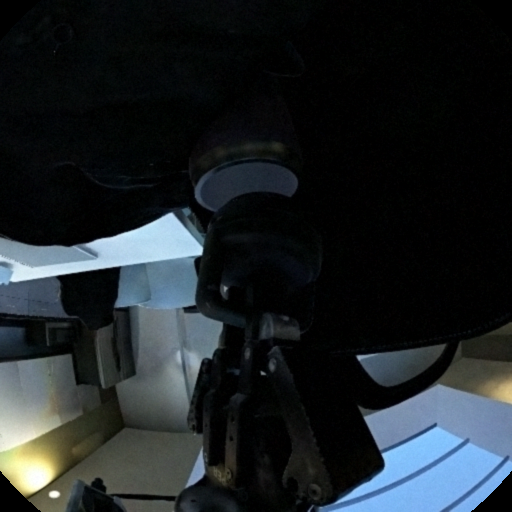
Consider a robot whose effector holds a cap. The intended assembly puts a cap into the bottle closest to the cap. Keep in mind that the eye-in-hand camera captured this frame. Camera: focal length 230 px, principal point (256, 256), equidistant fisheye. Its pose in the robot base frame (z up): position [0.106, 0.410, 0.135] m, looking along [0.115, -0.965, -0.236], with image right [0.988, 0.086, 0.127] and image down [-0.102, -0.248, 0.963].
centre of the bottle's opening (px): (249, 191)
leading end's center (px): (265, 229)
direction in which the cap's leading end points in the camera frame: [0.10, -0.83, 0.55]
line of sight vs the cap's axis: 50°
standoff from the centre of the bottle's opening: 27.6 mm
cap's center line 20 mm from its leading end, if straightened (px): (269, 257)
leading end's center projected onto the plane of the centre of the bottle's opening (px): (260, 195)

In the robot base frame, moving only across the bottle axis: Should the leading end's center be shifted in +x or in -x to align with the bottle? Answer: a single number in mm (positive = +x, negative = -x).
-8.4

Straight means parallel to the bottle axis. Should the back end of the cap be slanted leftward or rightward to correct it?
It should be slanted rightward.

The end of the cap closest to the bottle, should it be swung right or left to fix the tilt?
It should be swung left.

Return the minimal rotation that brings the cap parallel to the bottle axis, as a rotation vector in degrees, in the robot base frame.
[19, 15, 0]

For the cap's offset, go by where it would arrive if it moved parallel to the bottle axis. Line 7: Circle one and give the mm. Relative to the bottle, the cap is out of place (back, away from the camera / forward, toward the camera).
Back, away from the camera, 7.5 mm

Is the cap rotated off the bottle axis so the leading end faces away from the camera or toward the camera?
away

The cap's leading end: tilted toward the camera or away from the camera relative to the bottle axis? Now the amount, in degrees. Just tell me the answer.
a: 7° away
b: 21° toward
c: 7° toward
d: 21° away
d

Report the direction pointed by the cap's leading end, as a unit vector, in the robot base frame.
[0.25, -0.32, -0.91]

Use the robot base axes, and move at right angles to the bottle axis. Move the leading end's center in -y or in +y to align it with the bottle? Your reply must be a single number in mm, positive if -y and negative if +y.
-6.2

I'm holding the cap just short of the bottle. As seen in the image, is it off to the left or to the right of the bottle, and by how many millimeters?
To the right, 7.4 mm

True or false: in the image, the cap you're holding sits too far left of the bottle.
False

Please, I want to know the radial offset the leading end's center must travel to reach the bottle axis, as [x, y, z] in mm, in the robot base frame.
[-8.4, 6.2, 0.0]
